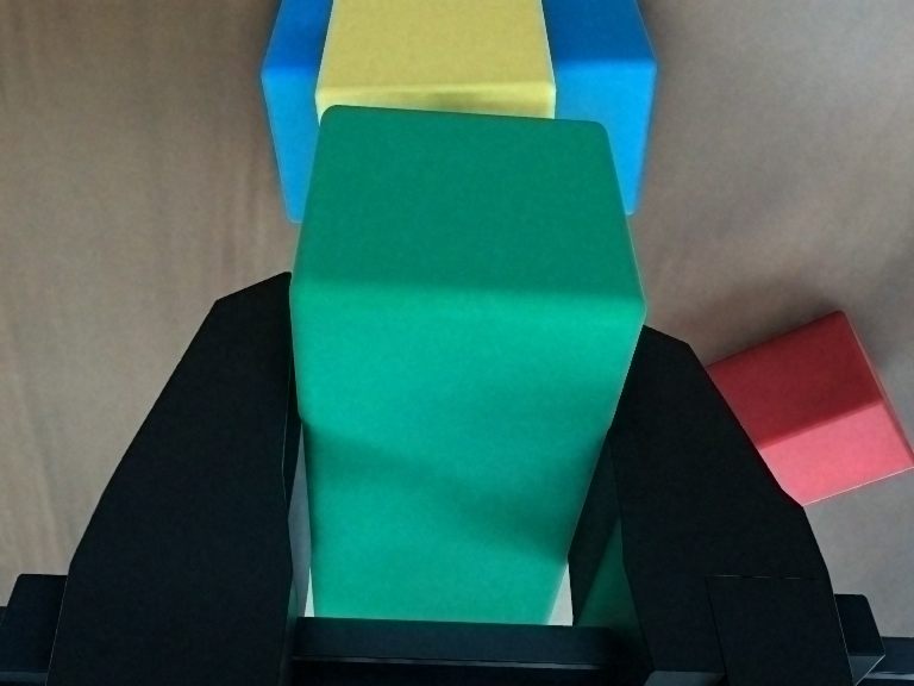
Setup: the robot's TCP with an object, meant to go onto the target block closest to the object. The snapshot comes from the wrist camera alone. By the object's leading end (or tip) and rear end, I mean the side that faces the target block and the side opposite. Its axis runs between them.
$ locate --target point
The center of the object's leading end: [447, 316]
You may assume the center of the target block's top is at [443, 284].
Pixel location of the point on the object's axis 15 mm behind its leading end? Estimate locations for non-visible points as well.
[446, 406]
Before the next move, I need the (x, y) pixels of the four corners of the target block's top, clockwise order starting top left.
[309, 90], [559, 83], [539, 421], [362, 425]
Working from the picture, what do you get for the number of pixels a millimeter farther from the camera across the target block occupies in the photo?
5.3
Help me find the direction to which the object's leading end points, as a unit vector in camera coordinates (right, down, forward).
[-0.01, -0.72, 0.70]
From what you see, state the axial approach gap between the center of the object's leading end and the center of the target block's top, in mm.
12.7
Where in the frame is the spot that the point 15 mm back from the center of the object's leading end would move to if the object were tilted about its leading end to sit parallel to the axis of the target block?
[447, 405]
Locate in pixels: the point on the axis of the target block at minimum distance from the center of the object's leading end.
[443, 347]
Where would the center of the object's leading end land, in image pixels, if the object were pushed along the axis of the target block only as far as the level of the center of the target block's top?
[447, 253]
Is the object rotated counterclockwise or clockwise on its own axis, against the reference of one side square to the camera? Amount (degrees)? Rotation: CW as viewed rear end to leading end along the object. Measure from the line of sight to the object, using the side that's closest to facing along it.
4 deg clockwise
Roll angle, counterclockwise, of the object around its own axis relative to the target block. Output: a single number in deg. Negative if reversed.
-6
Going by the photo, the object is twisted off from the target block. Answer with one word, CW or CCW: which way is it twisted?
CW
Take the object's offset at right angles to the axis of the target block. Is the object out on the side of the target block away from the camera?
No
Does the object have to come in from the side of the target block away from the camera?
No
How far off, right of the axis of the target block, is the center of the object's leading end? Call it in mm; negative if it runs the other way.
0.4
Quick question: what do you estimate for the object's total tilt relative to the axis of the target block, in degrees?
1
